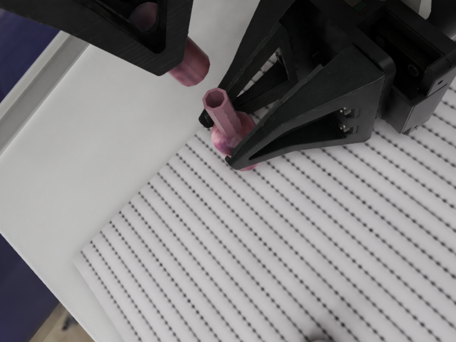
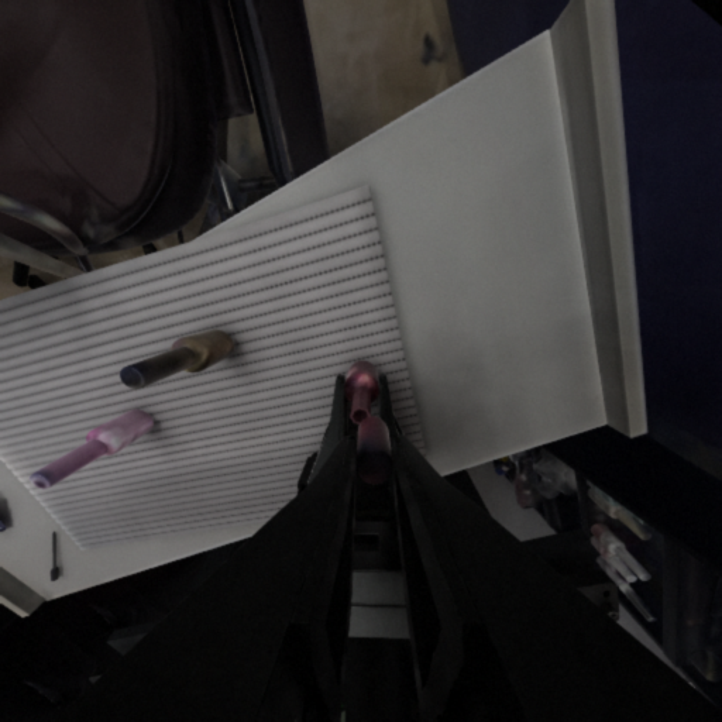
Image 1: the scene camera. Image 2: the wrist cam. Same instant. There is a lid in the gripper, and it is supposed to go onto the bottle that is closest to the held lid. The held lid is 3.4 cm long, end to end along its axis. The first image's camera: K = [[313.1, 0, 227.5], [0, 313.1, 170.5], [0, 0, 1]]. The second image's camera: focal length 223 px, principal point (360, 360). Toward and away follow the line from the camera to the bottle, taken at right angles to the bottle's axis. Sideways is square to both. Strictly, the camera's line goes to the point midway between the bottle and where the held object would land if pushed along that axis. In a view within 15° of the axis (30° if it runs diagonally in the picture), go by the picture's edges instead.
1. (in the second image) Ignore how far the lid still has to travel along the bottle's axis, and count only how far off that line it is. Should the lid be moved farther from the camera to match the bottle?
Yes
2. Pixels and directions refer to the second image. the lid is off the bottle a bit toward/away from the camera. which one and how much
toward, 1.1 mm
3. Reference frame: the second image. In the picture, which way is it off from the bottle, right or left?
right
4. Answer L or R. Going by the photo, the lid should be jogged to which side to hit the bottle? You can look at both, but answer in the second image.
L
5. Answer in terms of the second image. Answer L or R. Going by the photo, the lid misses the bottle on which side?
R
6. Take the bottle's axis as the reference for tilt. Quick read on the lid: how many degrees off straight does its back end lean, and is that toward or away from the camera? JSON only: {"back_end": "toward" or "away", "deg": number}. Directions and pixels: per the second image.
{"back_end": "toward", "deg": 11.2}
